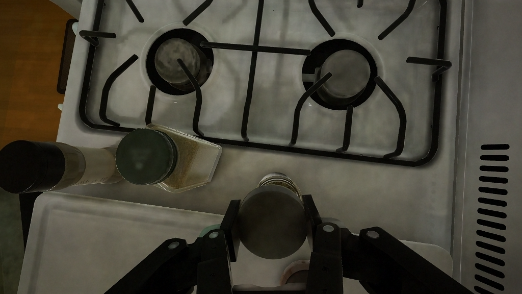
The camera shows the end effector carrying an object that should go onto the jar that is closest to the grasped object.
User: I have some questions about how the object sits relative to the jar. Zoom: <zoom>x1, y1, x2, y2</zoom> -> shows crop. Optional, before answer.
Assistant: <zoom>220, 150, 330, 260</zoom>
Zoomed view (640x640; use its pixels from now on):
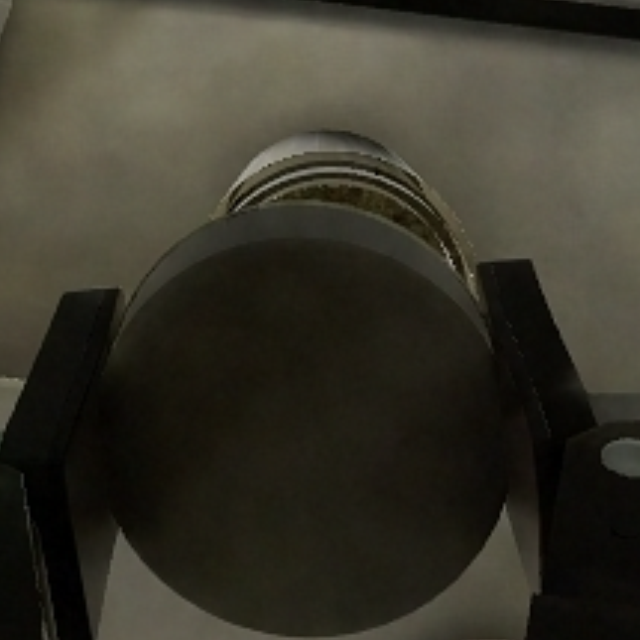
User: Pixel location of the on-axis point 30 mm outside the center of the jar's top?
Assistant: (339, 369)
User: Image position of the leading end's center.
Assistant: (303, 387)
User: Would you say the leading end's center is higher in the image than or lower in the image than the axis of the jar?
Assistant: Lower
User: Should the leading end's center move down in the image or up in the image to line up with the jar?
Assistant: Up
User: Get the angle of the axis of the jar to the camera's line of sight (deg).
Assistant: 11°
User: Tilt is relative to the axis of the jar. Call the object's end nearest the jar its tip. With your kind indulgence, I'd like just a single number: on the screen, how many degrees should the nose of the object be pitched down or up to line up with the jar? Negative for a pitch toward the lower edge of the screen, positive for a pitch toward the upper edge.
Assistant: -11°
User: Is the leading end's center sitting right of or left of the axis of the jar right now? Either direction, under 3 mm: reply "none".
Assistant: Left
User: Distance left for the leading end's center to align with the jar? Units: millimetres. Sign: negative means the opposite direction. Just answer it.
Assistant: -4.1
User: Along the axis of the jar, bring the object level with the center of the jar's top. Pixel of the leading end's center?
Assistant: (305, 340)
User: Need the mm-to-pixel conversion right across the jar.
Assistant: 7.3
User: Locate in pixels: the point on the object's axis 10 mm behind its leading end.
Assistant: (302, 429)
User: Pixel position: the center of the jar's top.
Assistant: (334, 316)
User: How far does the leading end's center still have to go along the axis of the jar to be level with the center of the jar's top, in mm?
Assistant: Hard to tell when looking along the axis: probably 17 to 35 mm. A side view would settle it.
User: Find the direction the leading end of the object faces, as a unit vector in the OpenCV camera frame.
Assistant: [0.07, -0.11, 0.99]
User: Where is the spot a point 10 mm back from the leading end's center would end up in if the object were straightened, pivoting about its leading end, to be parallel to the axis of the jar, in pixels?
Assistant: (302, 411)
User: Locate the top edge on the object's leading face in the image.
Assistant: (302, 198)
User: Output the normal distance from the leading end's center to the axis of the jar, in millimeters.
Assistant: 5.3 mm
